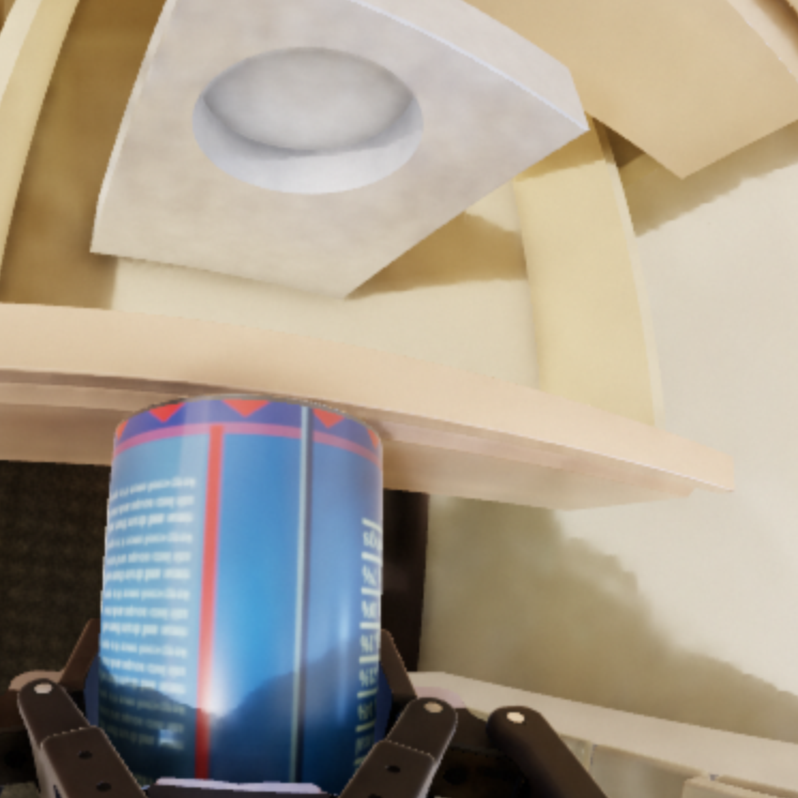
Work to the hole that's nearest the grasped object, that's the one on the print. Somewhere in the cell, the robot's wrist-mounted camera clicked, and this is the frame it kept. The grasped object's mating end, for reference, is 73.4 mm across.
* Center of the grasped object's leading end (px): x=248, y=442
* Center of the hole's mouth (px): x=307, y=129
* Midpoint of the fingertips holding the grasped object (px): x=238, y=643
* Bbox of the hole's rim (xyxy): [192, 46, 422, 193]
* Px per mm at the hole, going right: 3.1
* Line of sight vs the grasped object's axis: 72°
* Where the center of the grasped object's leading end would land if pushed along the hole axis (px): x=258, y=147

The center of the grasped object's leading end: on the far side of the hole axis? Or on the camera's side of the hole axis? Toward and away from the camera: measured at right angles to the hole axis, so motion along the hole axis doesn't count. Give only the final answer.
Far side

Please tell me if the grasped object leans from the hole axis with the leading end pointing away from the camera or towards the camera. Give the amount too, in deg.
5° away

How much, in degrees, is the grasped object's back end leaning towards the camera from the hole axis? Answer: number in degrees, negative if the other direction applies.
5

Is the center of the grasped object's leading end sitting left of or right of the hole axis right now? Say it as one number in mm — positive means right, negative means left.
-15.9

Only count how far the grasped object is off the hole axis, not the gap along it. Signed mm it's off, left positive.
15.9 mm
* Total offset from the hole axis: 18.7 mm
